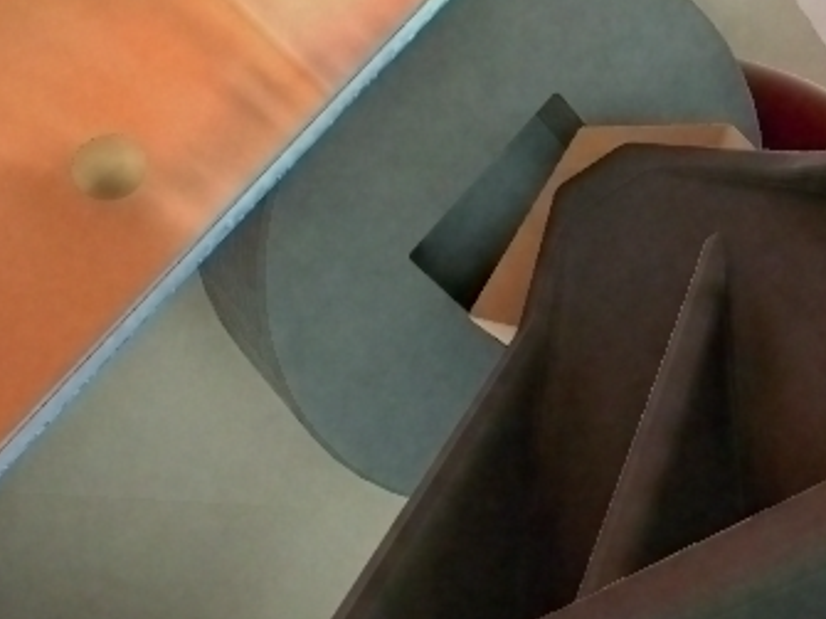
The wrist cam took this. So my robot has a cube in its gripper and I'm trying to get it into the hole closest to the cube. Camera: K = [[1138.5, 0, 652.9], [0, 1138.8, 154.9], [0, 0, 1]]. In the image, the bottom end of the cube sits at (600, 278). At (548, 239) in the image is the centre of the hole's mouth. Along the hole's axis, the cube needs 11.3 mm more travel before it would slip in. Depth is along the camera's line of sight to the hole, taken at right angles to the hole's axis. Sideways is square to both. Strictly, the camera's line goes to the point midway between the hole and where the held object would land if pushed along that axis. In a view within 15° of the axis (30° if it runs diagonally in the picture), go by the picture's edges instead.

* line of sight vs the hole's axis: 36°
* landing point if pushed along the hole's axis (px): (557, 253)
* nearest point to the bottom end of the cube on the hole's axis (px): (591, 263)

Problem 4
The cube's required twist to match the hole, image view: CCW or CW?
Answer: CW

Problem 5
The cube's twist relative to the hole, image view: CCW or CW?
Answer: CCW
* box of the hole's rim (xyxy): [406, 90, 670, 379]
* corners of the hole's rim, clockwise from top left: (556, 90), (670, 224), (541, 379), (406, 256)

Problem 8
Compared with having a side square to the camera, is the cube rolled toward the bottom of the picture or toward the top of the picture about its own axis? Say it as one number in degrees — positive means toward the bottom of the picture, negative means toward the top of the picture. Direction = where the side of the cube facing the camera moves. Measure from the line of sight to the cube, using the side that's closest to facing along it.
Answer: -25
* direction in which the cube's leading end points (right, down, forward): [-0.63, -0.01, 0.78]

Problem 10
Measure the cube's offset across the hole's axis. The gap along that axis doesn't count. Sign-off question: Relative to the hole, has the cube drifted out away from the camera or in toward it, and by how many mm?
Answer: Out away from the camera, 3 mm
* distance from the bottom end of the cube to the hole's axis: 3 mm
